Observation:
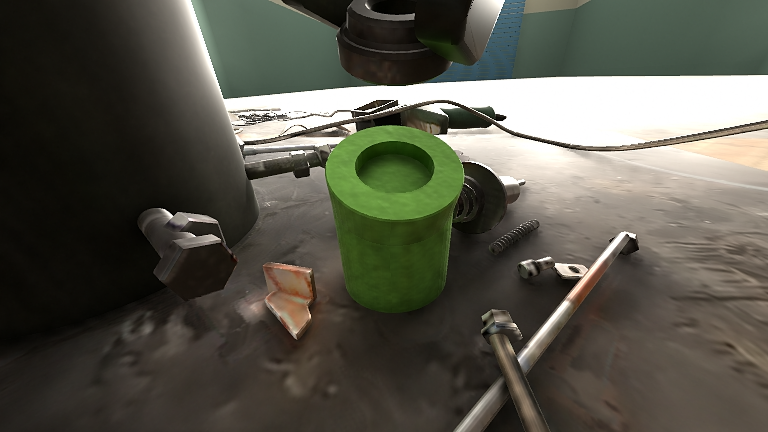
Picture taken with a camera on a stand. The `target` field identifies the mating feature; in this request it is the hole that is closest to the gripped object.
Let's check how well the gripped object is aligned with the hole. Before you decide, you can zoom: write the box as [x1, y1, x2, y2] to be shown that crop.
[270, 0, 570, 300]
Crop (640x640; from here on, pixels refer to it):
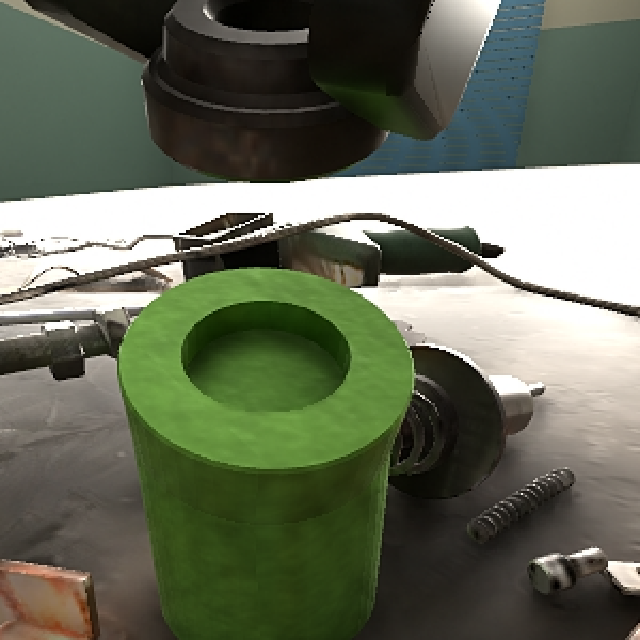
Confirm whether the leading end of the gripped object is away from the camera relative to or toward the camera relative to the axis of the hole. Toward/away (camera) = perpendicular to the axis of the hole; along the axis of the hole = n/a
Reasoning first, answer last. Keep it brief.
Leading end at (268, 127), hole at (266, 351)
Gap along the axis ≈ 30.8 mm
Pushed straight in, it lands at (256, 347)
Its miss has a component of 3.2 px away from the camera
Scale that way ≈ 4.33 px/mm
Offset = 3.2 / 4.33 = 0.7 mm
Final answer: away
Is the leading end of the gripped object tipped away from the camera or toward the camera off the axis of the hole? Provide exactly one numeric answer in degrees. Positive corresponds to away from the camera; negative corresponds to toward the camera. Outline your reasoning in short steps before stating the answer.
If it were straight, the gripped object would be seen about 70° from end-on
It's seen about 67° from end-on
Its tail end leans 70 - 67 = 3° toward the camera, so its leading end points away from the camera
Final answer: +3
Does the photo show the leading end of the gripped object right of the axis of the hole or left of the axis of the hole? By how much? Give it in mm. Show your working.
Leading end at (268, 127), hole at (266, 351)
Gap along the axis ≈ 30.8 mm
Pushed straight in, it lands at (256, 347)
Its miss has a component of 10.1 px left
Scale that way ≈ 6.44 px/mm
Offset = 10.1 / 6.44 = 1.6 mm
Final answer: left, 1.6 mm
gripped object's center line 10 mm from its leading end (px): (272, 8)
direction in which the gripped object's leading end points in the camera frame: [0.01, 0.56, 0.83]
